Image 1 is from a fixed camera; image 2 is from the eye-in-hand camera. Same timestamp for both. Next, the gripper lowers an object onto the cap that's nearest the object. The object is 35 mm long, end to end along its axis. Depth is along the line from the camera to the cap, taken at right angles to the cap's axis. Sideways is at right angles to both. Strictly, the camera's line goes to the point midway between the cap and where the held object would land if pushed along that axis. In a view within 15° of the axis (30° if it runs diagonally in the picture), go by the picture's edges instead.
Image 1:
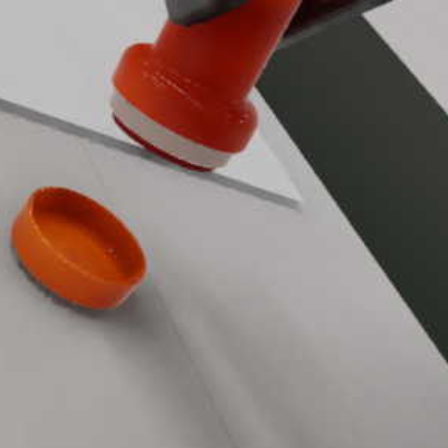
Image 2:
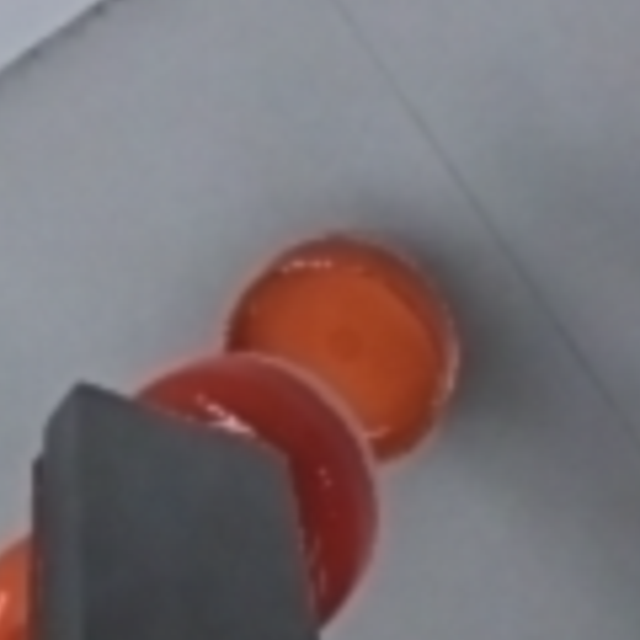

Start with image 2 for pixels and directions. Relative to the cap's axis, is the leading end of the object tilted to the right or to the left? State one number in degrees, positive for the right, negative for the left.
10

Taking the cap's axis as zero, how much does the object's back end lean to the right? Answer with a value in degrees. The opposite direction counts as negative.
-10

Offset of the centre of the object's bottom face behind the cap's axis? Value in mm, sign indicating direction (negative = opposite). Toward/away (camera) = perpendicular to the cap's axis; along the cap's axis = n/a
-2

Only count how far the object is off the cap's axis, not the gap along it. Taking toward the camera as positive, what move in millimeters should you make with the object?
-2 mm

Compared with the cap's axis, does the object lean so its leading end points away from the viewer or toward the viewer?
away

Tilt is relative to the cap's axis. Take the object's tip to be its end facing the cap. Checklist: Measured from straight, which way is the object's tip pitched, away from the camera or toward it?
The tip is pitched 2° away from the camera.
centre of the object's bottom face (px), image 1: [164, 139]
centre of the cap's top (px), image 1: [89, 234]
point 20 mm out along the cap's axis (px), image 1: [151, 153]
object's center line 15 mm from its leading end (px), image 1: [205, 62]
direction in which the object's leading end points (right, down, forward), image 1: [-0.47, 0.78, 0.41]
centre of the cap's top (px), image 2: [331, 368]
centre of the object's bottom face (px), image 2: [272, 467]
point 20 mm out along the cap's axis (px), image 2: [274, 469]
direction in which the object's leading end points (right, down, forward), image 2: [0.38, -0.15, 0.91]
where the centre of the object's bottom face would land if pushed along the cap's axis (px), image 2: [337, 353]
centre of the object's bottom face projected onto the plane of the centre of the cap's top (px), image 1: [94, 231]

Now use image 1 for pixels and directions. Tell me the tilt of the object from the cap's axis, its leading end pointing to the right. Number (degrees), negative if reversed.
9

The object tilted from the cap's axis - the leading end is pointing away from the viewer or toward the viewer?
toward

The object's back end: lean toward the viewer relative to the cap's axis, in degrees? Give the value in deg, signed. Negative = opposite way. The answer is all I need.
-5
